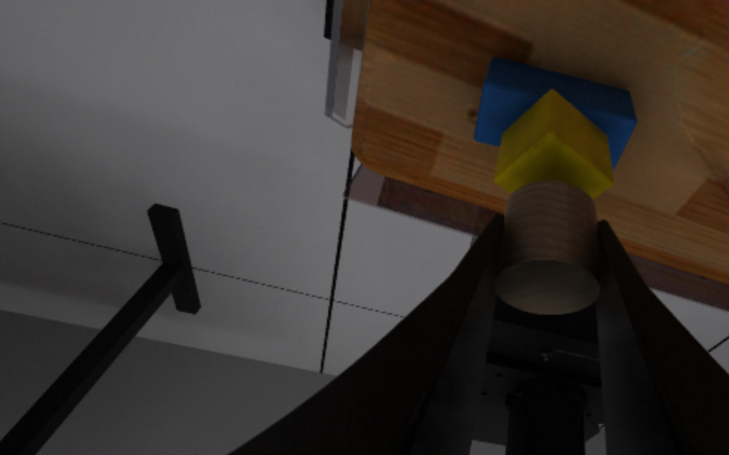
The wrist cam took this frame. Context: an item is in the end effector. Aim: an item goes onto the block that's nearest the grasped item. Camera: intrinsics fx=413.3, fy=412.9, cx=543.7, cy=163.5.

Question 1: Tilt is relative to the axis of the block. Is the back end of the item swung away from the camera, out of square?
Yes

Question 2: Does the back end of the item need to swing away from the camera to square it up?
No

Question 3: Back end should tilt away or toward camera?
toward
